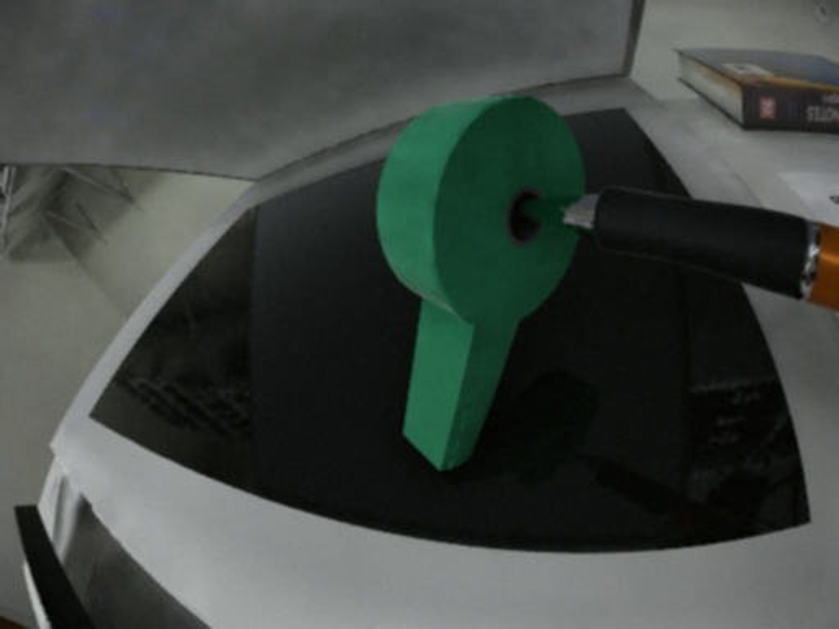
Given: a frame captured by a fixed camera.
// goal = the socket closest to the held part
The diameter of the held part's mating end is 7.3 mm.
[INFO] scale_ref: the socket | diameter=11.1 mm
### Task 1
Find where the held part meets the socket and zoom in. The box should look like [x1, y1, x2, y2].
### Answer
[490, 50, 760, 320]
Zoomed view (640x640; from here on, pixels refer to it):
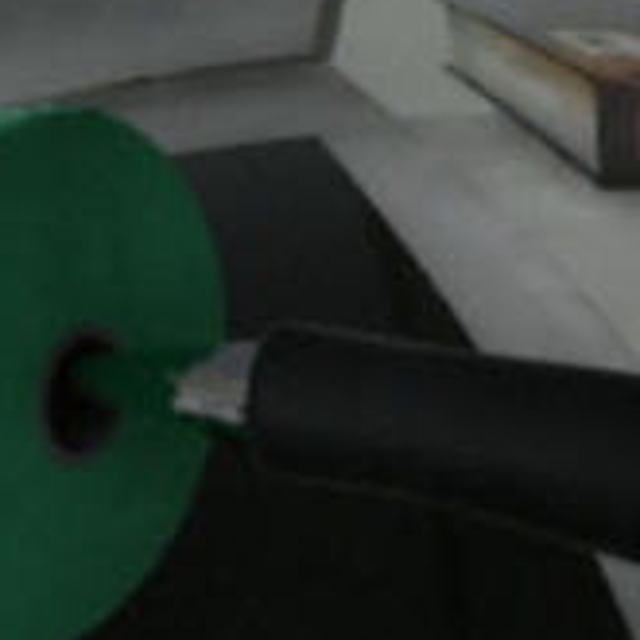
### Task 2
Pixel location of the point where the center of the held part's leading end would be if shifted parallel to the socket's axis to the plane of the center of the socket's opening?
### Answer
(59, 370)
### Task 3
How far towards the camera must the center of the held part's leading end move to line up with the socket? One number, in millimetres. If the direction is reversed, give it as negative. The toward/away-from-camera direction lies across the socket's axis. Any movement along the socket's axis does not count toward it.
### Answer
-4.7
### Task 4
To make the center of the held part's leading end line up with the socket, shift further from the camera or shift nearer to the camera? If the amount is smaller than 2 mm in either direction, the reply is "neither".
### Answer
Further
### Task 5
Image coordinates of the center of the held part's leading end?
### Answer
(79, 375)
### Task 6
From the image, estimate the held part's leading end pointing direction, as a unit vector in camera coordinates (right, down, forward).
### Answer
[-0.65, -0.25, 0.72]
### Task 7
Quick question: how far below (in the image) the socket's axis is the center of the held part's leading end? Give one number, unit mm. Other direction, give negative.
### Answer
-1.7
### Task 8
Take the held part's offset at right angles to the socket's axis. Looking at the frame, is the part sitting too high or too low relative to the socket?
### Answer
Too high
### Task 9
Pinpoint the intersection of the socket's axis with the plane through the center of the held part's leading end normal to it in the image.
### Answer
(106, 401)
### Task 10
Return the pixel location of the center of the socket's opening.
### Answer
(86, 396)
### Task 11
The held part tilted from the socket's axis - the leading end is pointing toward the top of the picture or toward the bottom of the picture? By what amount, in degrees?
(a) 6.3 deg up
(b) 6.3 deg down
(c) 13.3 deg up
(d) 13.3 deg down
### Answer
b
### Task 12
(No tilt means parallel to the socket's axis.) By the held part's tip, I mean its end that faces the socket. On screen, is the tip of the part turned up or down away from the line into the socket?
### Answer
down
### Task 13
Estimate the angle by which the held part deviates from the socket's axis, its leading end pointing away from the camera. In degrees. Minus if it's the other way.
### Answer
-3.6
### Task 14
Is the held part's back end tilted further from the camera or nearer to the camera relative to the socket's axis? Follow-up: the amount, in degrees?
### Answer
3.6 deg further
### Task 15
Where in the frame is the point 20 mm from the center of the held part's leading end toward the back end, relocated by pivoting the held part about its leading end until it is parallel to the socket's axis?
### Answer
(285, 428)
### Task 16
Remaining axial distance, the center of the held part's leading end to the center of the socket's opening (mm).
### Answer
2.4 mm
